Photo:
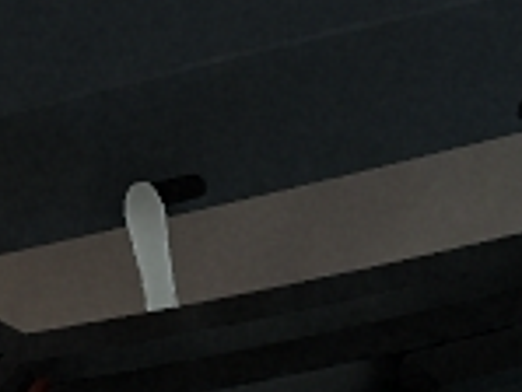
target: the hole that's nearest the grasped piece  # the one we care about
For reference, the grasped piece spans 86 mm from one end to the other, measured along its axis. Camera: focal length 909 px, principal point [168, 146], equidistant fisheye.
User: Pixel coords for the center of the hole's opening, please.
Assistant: [175, 191]

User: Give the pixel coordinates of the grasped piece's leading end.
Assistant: [139, 185]

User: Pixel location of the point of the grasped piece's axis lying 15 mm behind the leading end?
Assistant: [156, 271]

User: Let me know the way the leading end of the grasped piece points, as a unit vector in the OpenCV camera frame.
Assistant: [-0.18, -0.89, 0.41]

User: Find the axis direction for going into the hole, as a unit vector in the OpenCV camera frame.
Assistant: [-0.15, -0.86, 0.49]

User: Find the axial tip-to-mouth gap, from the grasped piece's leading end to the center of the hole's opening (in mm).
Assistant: 3.3 mm

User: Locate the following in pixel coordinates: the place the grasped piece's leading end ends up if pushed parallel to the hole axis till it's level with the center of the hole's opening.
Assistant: [137, 168]

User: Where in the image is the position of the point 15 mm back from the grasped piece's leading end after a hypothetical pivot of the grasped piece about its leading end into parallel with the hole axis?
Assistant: [153, 269]

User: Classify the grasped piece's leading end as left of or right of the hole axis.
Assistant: left

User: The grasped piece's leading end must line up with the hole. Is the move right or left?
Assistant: right

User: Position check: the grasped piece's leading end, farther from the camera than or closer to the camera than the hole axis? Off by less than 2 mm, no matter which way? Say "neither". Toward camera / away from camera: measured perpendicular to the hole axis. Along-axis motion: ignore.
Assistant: closer

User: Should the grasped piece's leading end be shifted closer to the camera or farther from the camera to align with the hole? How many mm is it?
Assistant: farther, 10.7 mm

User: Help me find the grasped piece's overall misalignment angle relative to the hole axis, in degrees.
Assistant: 5°
